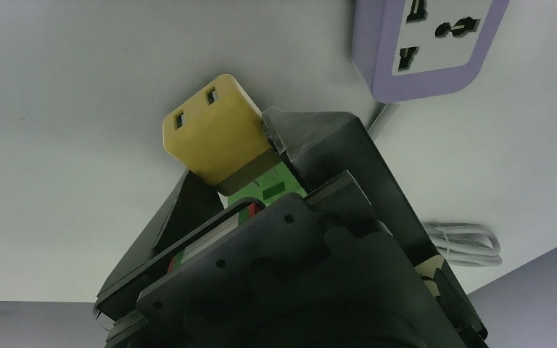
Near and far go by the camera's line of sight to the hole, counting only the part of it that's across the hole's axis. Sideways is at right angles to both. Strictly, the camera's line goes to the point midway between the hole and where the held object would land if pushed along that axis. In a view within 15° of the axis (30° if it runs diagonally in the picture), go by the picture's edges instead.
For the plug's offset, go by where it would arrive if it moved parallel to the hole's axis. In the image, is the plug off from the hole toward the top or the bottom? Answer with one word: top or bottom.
top
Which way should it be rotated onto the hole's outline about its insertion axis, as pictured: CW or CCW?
CW
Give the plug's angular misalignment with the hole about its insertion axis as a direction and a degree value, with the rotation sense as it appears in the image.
anticlockwise 11 deg
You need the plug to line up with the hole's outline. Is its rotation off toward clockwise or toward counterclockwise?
It's off toward counterclockwise.
